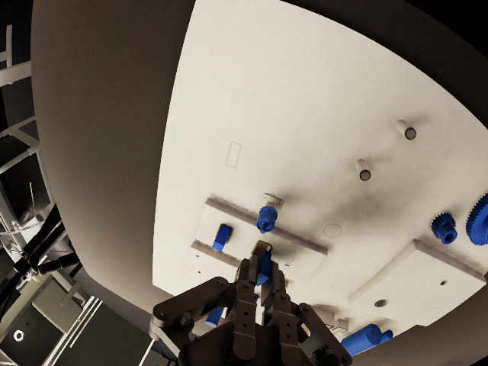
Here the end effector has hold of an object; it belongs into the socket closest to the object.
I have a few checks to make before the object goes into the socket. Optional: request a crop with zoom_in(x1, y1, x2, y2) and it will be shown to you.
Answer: zoom_in(200, 210, 300, 310)
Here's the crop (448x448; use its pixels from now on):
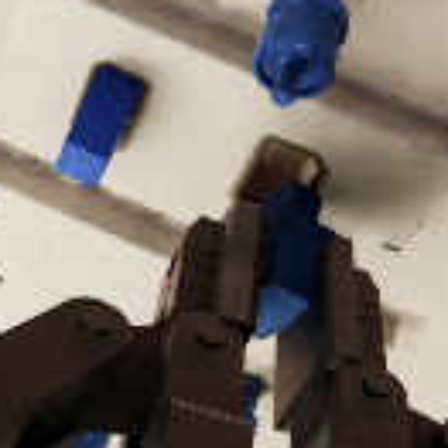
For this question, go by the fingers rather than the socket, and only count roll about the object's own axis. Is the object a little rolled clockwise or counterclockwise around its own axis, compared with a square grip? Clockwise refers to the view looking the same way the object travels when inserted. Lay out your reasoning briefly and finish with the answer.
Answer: Across its leading end, its midline runs from (272, 195) to (303, 212)
Square in the fingers, that would run from (269, 197) to (306, 209)
So it's rolled about 14° clockwise
Final answer: Clockwise
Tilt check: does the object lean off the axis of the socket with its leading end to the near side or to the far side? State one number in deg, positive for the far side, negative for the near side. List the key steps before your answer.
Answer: If it were straight, the object would be seen about 50° from end-on
It's seen about 56° from end-on
Its tail end leans 56 - 50 = 6° to the far side, so its leading end points to the near side
Final answer: -6
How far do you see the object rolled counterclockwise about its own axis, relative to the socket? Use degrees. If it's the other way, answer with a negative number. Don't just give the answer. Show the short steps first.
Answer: Across its leading end, its midline runs from (272, 195) to (303, 212)
Matched to the socket, that would run from (269, 197) to (306, 209)
So it's rolled about 14° clockwise
Final answer: -14
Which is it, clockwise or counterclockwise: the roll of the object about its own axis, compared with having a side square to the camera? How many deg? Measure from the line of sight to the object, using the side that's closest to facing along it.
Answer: Clockwise, 29°
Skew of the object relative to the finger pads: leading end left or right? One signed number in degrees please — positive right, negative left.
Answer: 0
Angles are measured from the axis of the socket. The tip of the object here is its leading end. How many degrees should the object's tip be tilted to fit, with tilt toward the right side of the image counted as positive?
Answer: 4°
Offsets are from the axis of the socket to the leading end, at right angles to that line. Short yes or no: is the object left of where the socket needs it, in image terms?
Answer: No
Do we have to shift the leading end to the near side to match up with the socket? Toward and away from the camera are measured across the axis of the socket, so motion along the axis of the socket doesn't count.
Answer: Yes
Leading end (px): (288, 203)
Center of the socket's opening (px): (279, 180)
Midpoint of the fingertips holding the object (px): (271, 274)
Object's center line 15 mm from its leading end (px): (275, 265)
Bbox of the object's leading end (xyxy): [251, 179, 321, 223]
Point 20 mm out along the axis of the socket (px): (257, 255)
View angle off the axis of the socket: 49°
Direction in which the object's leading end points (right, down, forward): [0.21, -0.61, 0.76]
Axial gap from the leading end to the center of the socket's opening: 3.0 mm
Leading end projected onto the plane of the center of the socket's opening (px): (291, 192)
